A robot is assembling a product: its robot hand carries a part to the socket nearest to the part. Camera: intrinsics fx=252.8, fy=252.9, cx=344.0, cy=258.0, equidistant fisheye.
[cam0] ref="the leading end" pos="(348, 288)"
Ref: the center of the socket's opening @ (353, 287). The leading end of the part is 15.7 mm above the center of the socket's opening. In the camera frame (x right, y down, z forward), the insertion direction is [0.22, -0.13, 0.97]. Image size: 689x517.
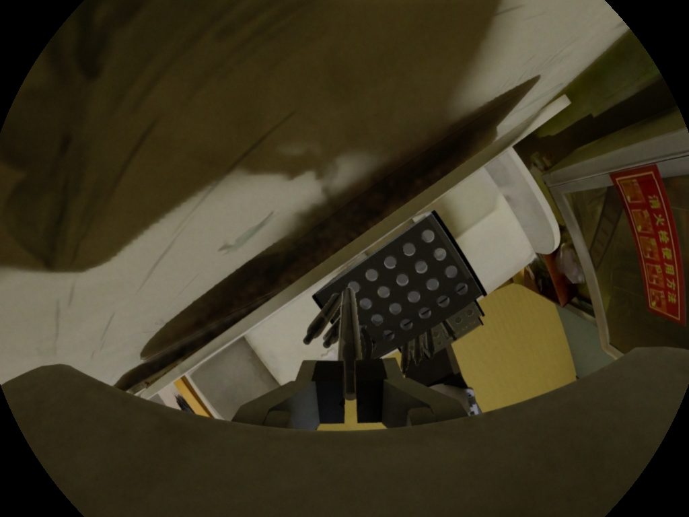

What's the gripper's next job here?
Tilt the part's back end 12.2° left, pivoting on its leading end. Move the part 1.6 mm right and 2.4 mm toward the bottom of the picture. Then slide it straight in.
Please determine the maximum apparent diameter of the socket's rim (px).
12
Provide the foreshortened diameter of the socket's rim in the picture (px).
11
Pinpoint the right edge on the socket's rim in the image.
(359, 287)
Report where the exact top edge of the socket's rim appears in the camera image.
(353, 281)
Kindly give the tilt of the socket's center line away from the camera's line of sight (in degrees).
17.5
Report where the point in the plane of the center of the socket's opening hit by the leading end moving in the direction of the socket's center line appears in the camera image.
(351, 284)
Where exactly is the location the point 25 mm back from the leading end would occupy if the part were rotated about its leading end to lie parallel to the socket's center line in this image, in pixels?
(341, 296)
